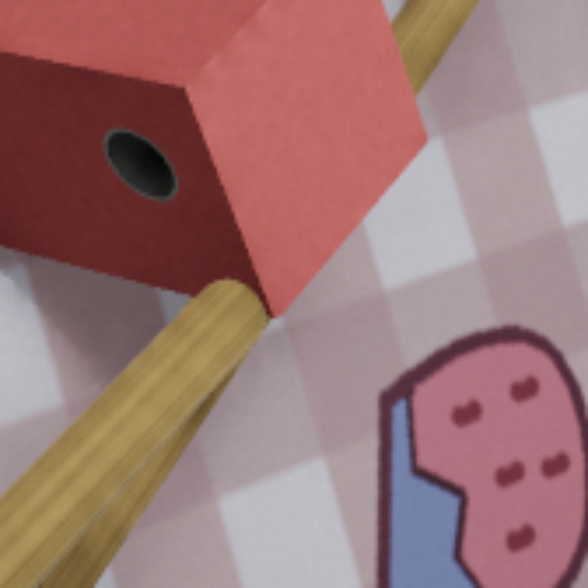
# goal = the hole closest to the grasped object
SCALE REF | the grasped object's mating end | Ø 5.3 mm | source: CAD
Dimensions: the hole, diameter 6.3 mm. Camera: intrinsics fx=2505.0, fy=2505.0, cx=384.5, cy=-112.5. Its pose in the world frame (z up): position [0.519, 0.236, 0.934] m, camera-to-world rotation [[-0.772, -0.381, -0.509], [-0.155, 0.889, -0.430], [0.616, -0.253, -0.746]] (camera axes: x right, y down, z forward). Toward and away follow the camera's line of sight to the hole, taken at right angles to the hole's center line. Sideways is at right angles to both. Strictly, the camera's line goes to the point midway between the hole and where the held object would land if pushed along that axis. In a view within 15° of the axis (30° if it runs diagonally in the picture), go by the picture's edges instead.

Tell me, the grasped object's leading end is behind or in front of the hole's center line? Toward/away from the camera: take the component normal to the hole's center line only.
in front
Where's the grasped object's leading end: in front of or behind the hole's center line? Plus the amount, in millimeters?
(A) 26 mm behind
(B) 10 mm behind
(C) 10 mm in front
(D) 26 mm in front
C
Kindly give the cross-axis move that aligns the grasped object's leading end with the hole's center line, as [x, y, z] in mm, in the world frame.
[7.2, -4.4, -13.7]
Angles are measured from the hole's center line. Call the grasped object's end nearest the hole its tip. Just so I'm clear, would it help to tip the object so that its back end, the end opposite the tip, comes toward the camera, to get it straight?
No
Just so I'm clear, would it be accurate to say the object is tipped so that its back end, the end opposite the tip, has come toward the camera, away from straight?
Yes
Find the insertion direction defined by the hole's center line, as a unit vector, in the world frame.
[-0.52, -0.85, 0.00]
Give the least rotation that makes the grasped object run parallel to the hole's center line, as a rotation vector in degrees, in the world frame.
[-9, 5, 6]
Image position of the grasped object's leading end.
[240, 303]
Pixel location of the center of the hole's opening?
[140, 164]
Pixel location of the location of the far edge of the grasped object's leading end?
[223, 321]
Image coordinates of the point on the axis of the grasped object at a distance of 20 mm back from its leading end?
[80, 474]
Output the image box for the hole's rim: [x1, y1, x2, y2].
[107, 131, 174, 197]
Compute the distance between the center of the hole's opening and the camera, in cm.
19.4 cm
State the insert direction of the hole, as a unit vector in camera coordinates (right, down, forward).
[0.54, -0.56, 0.63]
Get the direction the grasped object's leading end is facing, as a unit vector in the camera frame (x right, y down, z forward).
[0.48, -0.43, 0.77]
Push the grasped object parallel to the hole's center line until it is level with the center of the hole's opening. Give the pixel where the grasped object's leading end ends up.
[311, 221]
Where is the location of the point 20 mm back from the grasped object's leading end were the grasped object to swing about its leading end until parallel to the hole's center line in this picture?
[66, 505]
